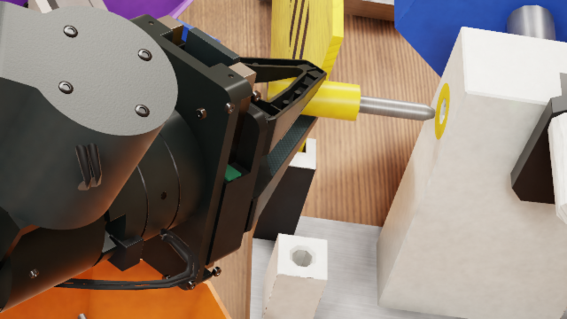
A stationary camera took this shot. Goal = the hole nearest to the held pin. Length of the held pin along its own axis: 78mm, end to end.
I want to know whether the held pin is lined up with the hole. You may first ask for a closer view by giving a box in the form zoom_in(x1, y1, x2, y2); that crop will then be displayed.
zoom_in(370, 40, 470, 140)
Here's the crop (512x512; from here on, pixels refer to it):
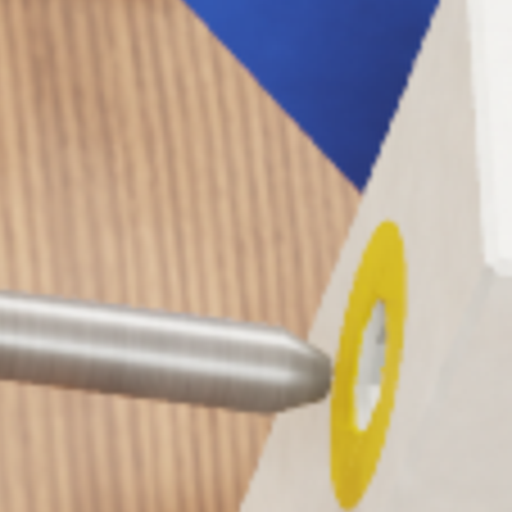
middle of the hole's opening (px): (367, 364)
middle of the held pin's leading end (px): (327, 378)
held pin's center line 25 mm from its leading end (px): (52, 341)
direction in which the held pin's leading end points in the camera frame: [0.98, 0.12, 0.17]
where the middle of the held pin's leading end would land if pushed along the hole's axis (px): (368, 383)
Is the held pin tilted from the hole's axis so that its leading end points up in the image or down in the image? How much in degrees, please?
up, 1°
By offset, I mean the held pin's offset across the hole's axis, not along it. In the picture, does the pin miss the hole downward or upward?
It misses downward in the picture.
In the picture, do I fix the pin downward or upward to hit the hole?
Fix it upward in the picture.
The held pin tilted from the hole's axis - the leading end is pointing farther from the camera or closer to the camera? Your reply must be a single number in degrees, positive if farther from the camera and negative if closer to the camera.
2
